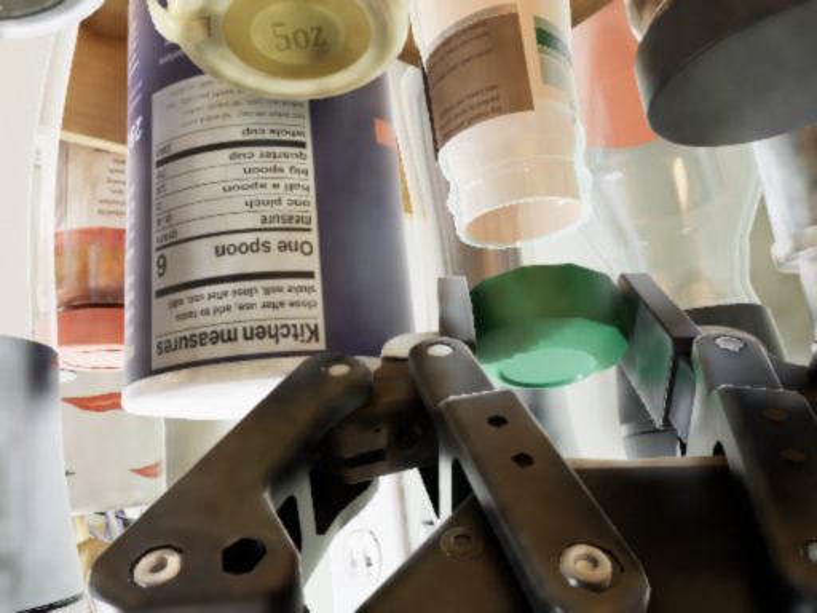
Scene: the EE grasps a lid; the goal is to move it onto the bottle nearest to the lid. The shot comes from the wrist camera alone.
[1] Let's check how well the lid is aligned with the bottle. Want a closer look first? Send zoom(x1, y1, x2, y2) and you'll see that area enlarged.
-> zoom(370, 190, 620, 440)
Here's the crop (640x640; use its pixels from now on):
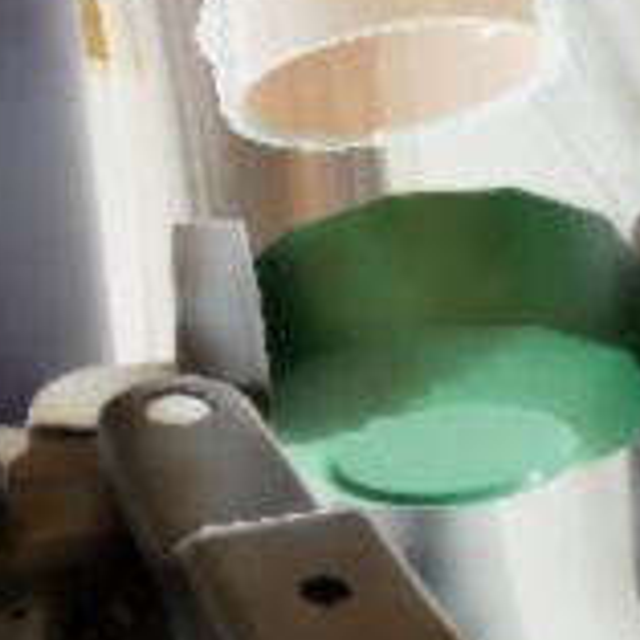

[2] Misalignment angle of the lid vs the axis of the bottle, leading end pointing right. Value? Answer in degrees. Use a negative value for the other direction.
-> 1

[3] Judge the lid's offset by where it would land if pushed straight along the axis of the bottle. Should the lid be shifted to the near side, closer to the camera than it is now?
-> Yes

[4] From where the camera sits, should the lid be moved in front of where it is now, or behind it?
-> in front

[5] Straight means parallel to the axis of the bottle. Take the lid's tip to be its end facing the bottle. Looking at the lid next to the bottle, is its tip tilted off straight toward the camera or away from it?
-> Its tip is tilted off away from the camera.

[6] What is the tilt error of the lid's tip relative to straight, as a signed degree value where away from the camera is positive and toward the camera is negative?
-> +16°

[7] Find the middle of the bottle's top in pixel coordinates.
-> (391,90)

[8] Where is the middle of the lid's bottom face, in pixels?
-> (427,298)

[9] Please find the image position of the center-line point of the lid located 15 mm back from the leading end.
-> (446,435)

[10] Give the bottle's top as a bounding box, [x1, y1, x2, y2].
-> [221, 17, 567, 151]

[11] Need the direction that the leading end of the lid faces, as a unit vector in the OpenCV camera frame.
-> [-0.02, -0.87, 0.49]

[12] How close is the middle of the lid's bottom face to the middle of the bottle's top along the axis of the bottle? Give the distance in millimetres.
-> 21.2 mm

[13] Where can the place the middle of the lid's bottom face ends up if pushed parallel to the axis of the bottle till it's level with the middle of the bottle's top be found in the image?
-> (396,100)
